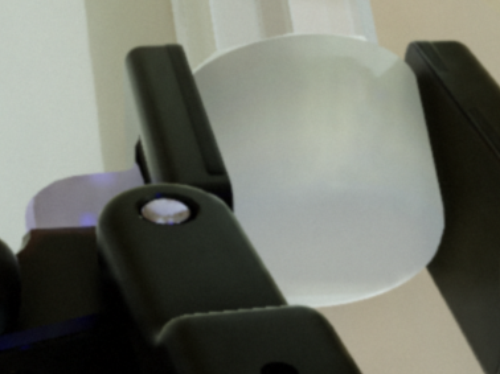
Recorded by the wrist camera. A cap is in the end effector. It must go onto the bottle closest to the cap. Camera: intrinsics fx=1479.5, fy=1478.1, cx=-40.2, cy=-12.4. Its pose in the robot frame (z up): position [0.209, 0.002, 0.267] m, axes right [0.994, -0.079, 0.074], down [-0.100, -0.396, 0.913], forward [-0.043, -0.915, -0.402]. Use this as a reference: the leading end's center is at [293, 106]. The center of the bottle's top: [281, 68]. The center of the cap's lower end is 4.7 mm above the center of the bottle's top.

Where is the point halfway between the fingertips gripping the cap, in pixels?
[288, 118]

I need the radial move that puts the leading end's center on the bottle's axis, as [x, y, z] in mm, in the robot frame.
[-0.6, -0.1, 0.0]

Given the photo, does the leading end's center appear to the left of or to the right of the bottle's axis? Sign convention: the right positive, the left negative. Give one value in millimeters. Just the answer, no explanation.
0.6

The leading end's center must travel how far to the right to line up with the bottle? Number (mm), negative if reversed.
-0.6

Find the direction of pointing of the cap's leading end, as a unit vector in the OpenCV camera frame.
[0.01, -0.78, 0.63]

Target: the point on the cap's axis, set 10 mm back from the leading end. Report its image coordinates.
[305, 181]

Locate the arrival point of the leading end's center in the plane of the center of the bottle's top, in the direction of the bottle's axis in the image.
[286, 68]

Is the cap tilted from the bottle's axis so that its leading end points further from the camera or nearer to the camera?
Further

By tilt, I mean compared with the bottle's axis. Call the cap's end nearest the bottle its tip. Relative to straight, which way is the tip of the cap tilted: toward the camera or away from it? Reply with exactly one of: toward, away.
away

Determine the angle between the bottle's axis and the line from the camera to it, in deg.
71°

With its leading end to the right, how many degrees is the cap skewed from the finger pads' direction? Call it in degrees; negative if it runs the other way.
1

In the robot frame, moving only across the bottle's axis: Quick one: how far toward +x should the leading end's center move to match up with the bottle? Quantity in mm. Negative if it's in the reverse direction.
-0.6

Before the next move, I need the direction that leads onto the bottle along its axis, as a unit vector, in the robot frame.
[0.00, 0.00, -1.00]

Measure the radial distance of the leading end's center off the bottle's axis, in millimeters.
0.6 mm
